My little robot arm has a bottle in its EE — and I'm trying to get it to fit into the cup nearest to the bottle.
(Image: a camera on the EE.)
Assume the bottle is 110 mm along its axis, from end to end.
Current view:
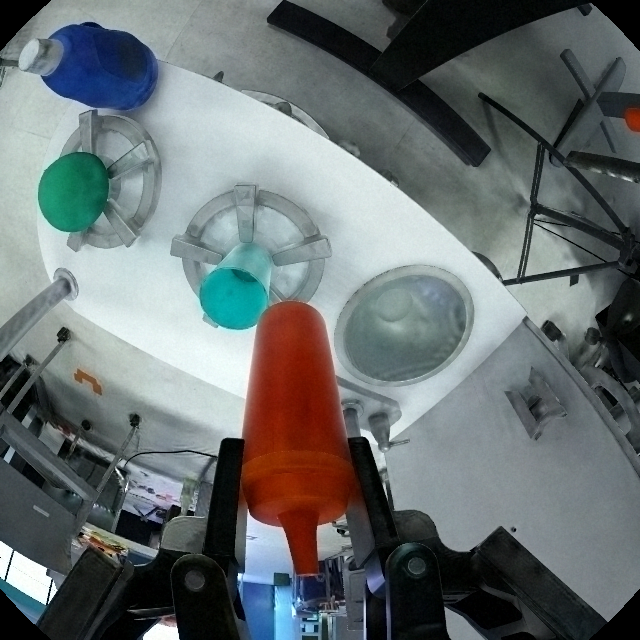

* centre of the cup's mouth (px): (232, 300)
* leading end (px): (291, 328)
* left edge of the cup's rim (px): (200, 291)
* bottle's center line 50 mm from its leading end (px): (289, 409)
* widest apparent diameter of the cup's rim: 67 px
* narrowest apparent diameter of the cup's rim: 58 px
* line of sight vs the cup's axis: 32.5 deg
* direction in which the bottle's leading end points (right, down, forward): [-0.06, -0.57, 0.82]
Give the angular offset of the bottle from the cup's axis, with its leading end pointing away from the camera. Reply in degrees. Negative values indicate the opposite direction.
-1.4
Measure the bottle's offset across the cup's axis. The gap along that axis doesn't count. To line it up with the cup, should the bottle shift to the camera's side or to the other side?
the other side
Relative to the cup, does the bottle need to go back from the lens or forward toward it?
Back from the lens, 22 mm.
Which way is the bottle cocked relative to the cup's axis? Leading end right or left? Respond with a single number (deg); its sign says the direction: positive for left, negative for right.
1.8
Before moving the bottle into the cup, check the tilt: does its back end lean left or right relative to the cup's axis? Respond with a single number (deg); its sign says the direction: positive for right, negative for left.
1.8
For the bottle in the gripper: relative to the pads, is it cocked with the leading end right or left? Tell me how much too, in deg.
right, 2.2 deg
